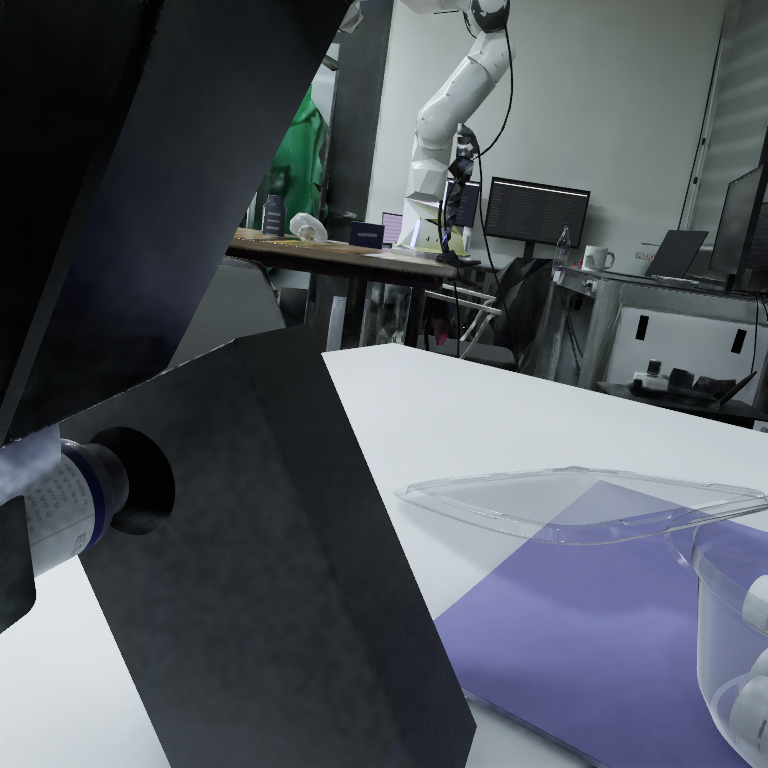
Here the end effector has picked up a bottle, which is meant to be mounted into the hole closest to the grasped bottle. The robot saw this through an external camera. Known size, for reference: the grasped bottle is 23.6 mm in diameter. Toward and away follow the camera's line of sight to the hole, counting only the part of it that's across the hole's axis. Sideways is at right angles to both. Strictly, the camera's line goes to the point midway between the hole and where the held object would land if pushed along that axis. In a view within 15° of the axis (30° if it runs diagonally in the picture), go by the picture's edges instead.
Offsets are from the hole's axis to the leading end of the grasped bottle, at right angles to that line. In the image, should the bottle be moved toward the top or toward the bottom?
Bottom
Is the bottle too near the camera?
No
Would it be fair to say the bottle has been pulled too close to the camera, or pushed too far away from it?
pushed
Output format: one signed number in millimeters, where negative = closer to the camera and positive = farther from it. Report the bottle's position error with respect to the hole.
2.3
